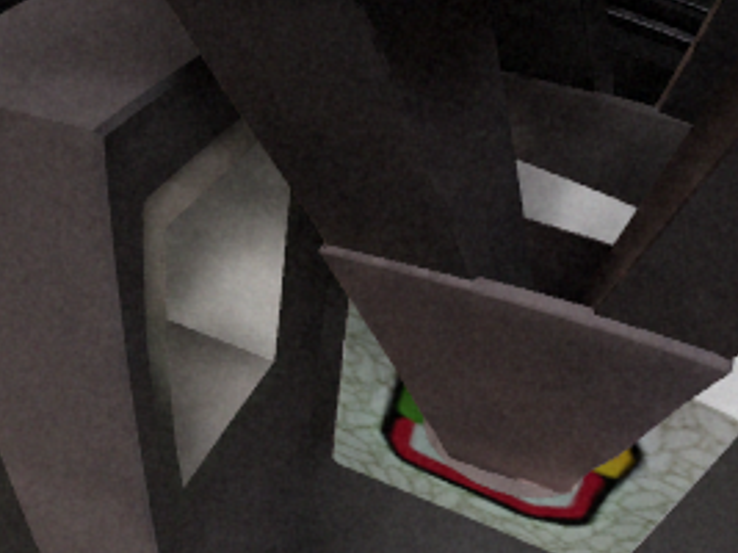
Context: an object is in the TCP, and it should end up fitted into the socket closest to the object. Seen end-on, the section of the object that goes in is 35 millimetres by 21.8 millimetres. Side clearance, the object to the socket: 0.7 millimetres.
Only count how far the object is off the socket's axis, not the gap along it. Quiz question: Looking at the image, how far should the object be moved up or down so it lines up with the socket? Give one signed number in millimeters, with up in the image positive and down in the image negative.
-6.0 mm
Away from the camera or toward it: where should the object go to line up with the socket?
Toward it
